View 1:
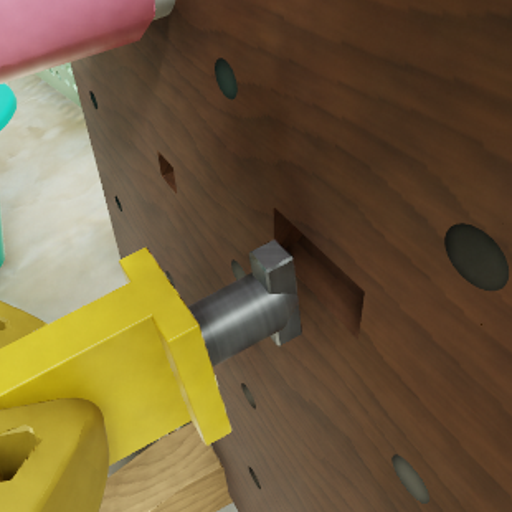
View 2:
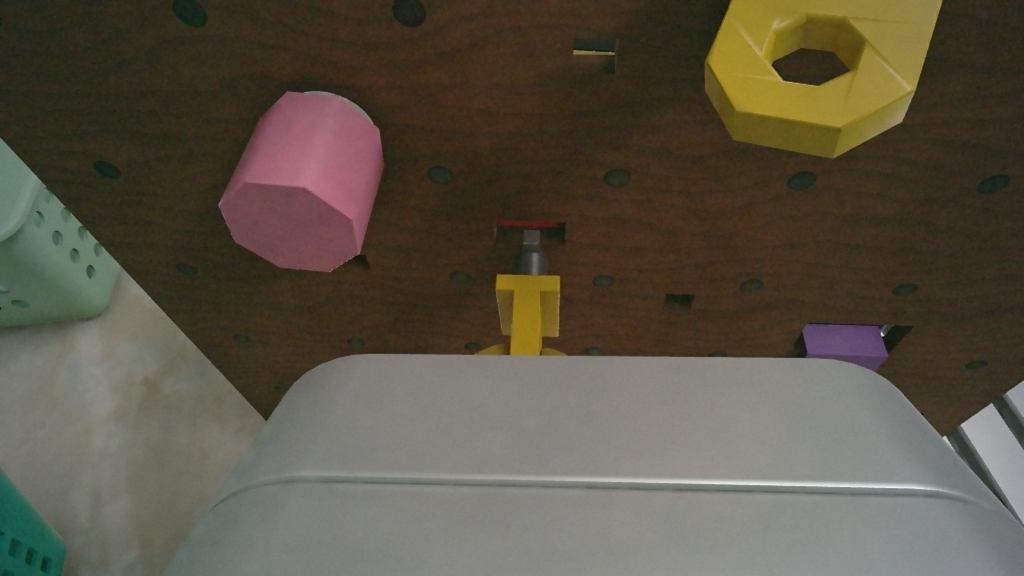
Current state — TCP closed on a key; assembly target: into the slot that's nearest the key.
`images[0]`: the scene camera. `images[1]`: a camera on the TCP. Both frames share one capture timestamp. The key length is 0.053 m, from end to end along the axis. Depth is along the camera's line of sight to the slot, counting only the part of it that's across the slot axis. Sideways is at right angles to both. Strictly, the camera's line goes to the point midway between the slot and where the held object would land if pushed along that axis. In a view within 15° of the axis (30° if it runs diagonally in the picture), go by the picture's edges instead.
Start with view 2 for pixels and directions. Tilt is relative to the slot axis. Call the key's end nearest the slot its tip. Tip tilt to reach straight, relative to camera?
5° away from the camera.
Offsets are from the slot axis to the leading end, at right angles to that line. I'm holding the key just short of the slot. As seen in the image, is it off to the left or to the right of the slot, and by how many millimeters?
To the right, 0.8 mm
